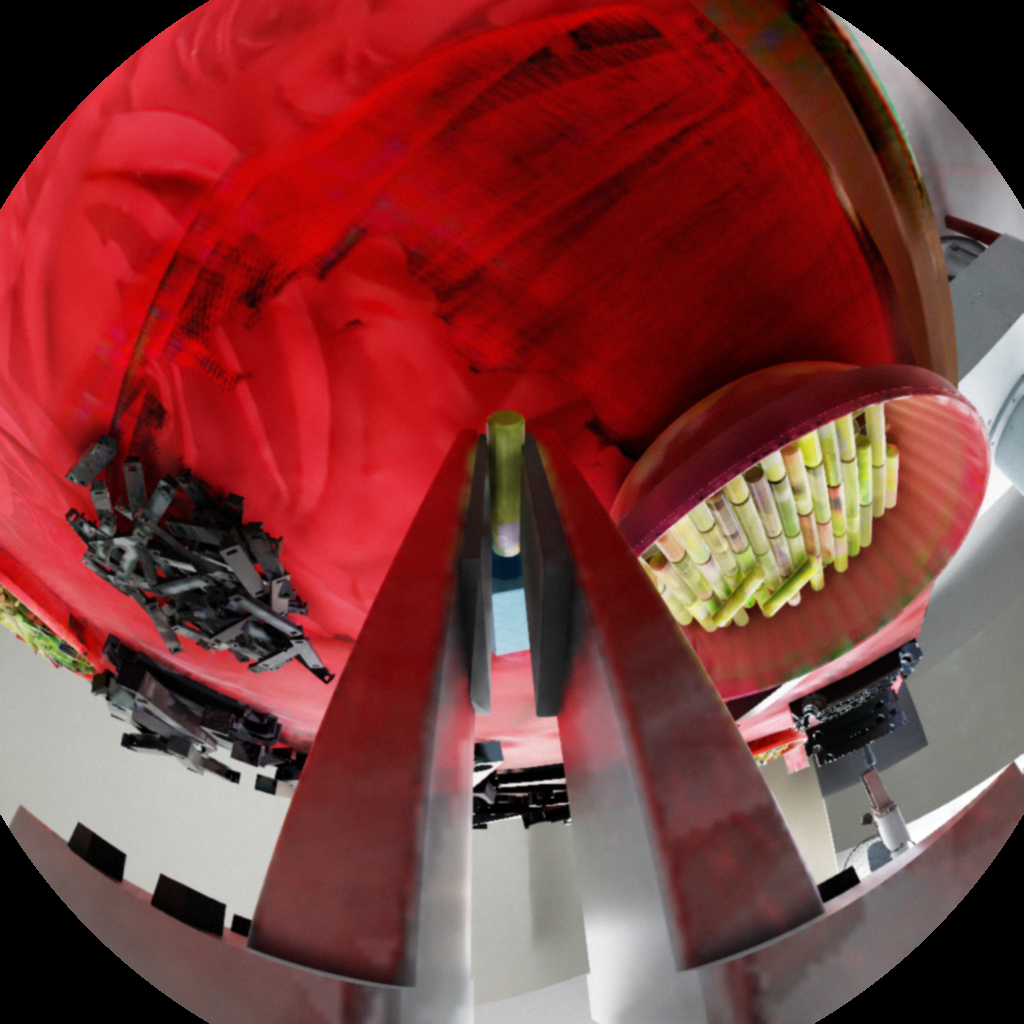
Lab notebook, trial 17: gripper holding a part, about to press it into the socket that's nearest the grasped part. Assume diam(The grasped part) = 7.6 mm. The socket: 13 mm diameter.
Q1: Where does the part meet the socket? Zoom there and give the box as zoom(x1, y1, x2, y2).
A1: zoom(390, 400, 590, 600)
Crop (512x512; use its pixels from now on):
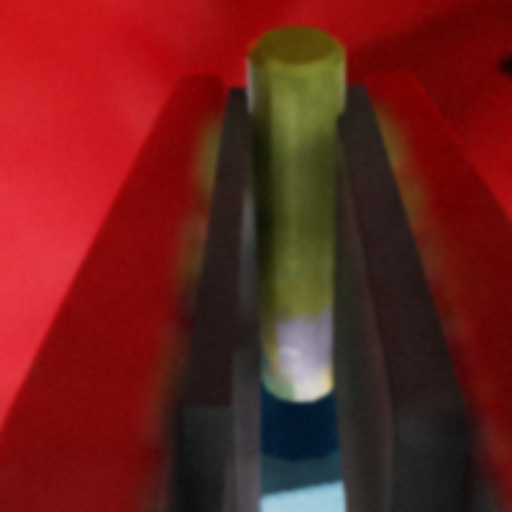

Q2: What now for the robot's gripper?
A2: It's lined up and straight, so slide it straight in.

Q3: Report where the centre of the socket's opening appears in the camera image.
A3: x=298, y=408

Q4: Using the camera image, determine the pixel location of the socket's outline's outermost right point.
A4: x=364, y=407

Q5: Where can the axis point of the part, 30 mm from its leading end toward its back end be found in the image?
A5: x=296, y=121

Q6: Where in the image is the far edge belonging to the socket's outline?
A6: x=297, y=359

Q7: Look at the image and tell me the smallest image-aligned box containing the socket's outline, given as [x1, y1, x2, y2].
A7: [234, 359, 362, 461]

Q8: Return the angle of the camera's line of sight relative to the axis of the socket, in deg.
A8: 39 degrees

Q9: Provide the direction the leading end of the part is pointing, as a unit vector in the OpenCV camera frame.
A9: [0.00, 0.74, 0.68]

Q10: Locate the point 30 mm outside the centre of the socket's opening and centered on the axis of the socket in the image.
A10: x=295, y=166

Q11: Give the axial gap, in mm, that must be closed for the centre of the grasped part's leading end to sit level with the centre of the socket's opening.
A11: 2 mm

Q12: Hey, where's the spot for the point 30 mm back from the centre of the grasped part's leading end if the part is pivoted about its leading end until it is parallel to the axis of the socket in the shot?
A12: x=296, y=126

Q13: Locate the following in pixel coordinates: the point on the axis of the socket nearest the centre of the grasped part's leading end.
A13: x=298, y=392

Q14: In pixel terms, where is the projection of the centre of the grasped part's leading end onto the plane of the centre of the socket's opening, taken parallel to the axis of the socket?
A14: x=299, y=394

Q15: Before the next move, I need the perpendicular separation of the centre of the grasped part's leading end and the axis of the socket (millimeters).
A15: 2 mm
